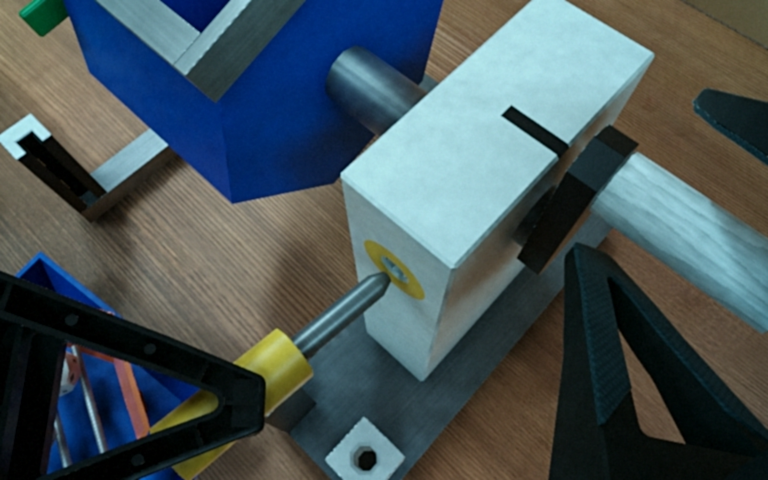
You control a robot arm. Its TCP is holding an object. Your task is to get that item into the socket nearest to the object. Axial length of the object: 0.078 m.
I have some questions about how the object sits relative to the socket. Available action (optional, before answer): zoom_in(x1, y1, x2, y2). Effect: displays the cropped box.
zoom_in(310, 220, 420, 330)
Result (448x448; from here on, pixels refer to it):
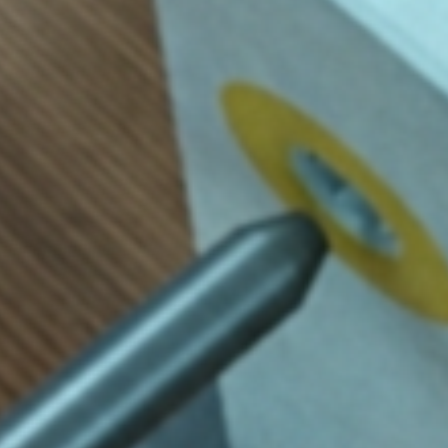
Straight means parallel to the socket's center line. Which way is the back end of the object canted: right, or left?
It's canted left.
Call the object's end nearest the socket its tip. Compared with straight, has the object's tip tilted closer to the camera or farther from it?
Farther from the camera.
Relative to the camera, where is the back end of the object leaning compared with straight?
Toward the camera
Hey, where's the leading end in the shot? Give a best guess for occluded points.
x=314, y=229
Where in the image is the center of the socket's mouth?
x=340, y=203
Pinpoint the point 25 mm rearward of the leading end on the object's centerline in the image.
x=63, y=435
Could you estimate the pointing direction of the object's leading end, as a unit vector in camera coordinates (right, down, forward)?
[0.73, -0.58, 0.36]
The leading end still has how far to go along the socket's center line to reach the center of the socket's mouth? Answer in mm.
2.9 mm
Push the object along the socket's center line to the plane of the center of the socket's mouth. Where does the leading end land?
x=339, y=203
